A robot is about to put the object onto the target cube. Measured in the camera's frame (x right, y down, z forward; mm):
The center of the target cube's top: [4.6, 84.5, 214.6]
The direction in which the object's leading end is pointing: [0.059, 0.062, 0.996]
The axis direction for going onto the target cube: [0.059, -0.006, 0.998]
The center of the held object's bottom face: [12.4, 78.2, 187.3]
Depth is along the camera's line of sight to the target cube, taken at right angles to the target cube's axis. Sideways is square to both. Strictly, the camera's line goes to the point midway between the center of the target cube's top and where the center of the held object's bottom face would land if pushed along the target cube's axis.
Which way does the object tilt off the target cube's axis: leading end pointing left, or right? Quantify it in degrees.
0.2 degrees right

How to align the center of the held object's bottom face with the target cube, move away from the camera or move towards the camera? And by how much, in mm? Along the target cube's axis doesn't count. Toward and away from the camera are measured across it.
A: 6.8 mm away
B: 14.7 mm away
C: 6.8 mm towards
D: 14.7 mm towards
A

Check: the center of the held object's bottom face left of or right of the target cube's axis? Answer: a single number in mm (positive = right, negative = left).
9.2

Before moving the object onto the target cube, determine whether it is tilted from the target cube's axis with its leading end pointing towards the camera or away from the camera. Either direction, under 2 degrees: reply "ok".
away
